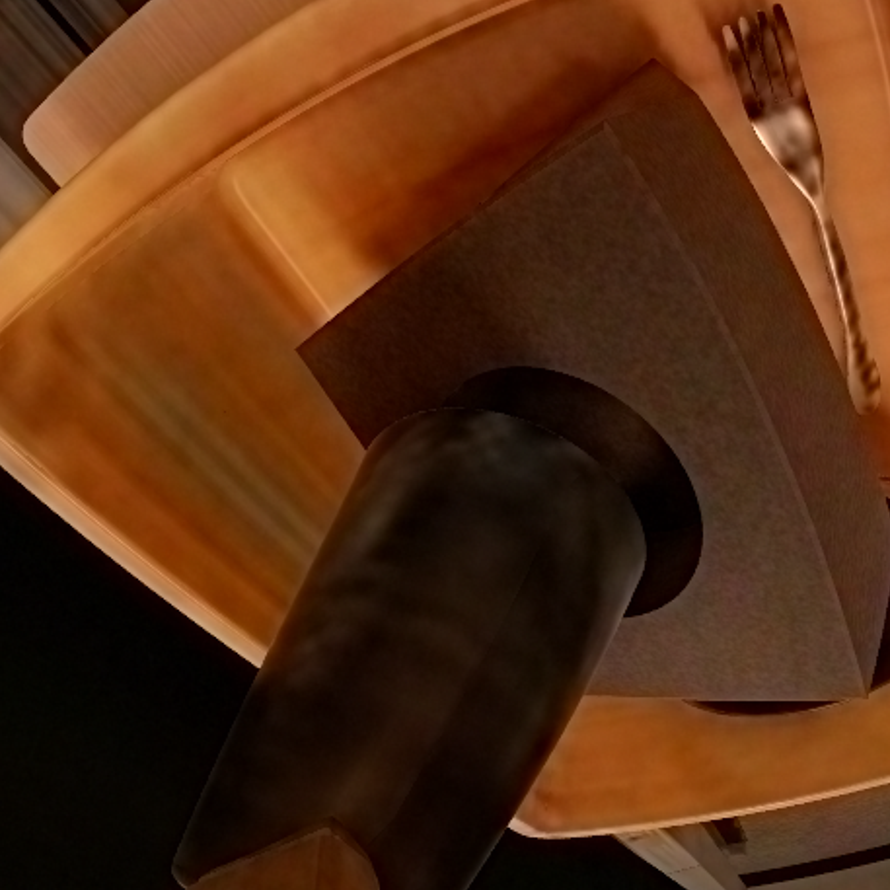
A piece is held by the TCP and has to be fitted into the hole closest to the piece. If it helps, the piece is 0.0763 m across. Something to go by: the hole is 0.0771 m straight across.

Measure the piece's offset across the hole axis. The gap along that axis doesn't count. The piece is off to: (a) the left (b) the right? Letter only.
a

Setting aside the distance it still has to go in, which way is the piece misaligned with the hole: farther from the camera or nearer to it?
Farther

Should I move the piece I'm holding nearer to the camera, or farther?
I should move it nearer.

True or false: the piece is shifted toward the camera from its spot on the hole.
False

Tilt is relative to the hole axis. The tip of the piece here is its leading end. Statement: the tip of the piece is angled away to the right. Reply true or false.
false

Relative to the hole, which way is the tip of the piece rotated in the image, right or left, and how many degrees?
Left, 13 degrees

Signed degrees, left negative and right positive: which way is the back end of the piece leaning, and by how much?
+13°
